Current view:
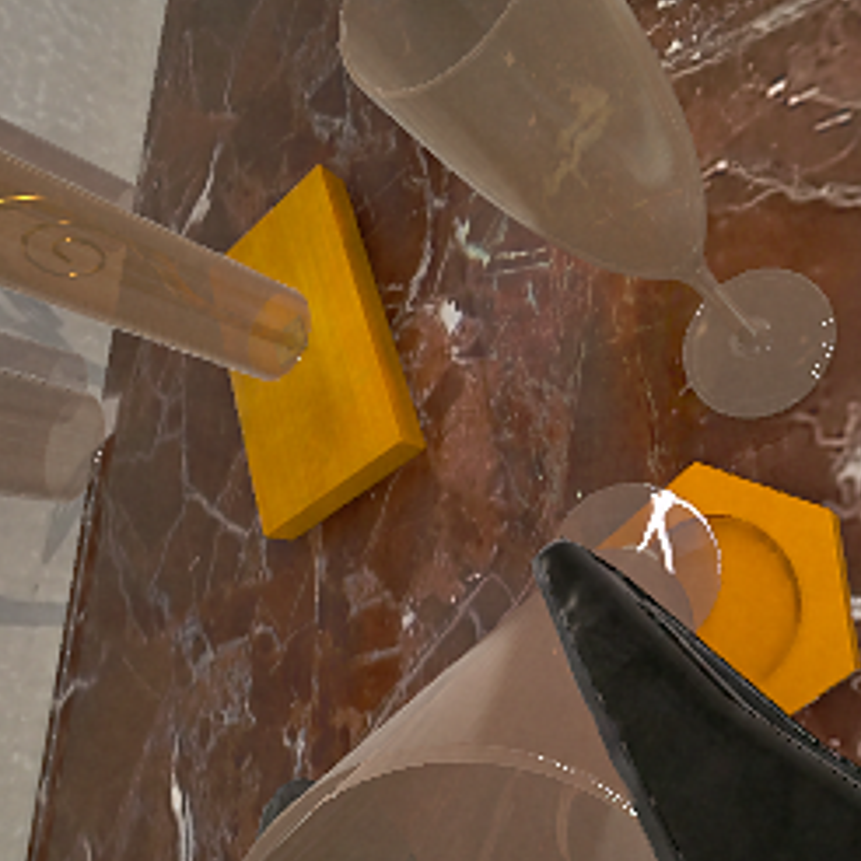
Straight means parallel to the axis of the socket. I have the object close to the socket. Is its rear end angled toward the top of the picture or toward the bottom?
Bottom
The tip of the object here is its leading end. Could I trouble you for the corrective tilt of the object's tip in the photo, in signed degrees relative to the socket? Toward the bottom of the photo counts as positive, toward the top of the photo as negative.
+9°
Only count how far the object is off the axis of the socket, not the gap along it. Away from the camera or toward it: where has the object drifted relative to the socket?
Away from it
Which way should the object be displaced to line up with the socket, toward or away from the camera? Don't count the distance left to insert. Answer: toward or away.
toward
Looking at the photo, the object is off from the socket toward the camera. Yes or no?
No
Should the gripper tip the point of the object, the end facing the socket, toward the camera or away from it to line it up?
Toward the camera
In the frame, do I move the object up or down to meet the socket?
down
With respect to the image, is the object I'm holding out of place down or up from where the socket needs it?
up
